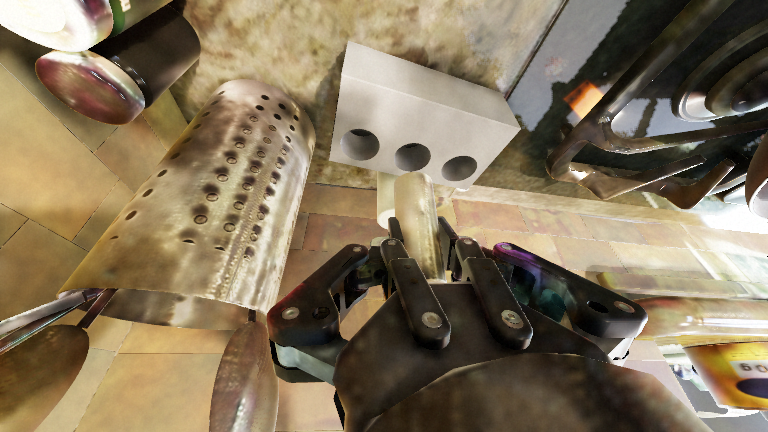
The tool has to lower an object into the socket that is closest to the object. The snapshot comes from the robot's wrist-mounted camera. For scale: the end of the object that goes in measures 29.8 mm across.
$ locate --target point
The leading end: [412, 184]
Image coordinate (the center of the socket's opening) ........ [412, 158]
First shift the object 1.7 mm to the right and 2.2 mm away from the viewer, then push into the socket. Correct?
Not yet. Tilt the object's tail end 4 degrees toward the viewer, pivoting on its leading end. Then make that move, and push it straight in.

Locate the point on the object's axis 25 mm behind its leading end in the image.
[415, 211]

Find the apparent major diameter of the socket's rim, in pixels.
37

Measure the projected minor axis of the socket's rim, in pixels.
28

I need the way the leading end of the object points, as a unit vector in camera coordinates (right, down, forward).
[-0.01, -0.86, 0.51]

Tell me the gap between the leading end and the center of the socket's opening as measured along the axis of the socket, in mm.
31.7

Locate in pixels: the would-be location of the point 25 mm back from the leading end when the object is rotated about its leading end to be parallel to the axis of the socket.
[415, 209]

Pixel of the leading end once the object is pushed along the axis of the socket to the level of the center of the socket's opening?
[409, 156]
